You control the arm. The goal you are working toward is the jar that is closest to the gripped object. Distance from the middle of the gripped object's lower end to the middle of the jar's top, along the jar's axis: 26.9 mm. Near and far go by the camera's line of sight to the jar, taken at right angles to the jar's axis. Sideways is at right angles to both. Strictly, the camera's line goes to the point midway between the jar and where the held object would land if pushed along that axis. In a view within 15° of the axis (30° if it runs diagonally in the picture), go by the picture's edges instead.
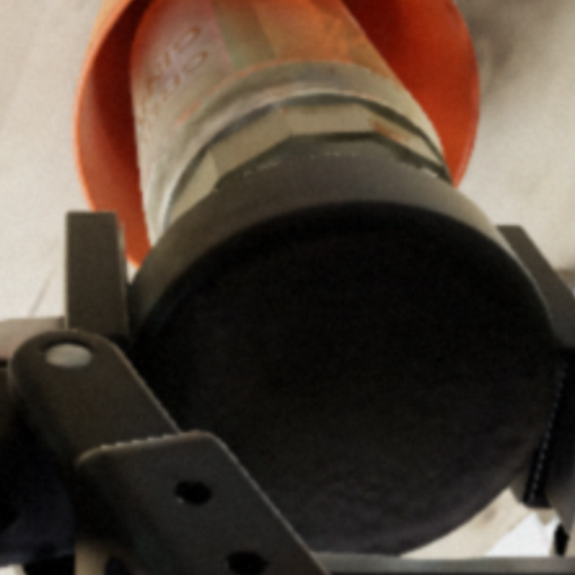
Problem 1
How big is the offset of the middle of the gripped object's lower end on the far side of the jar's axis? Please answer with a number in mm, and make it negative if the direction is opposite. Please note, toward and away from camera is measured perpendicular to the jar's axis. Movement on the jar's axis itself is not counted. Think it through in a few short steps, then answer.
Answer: Leading end at [317, 340], jar at [325, 272]
Gap along the axis ≈ 26.9 mm
Pushed straight on, it lands at [280, 246]
Its miss has a component of 40.9 px towards the camera
Scale that way ≈ 6.26 px/mm
Offset = 40.9 / 6.26 = 6.5 mm
Answer: -6.5
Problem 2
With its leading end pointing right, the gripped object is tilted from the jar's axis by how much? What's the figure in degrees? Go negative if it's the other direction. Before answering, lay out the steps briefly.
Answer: Leading end at [317, 340]
10 mm back along its center line: [332, 383]
If it were straight, that would be at [333, 383]
The difference has a component of 1.1 px left
At about 8.89 px/mm, that's 1.1 / 8.89 = 0.1 mm
Its back end leans asin(0.1 / 10) = 1° that way, so its leading end points right
Answer: 1
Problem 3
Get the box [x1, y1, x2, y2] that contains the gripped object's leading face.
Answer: [116, 149, 517, 502]
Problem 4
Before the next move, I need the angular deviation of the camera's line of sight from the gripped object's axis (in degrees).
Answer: 32
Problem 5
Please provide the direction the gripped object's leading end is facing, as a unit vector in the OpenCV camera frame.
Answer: [-0.03, -0.50, 0.86]
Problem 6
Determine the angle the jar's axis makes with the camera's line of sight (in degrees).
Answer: 29
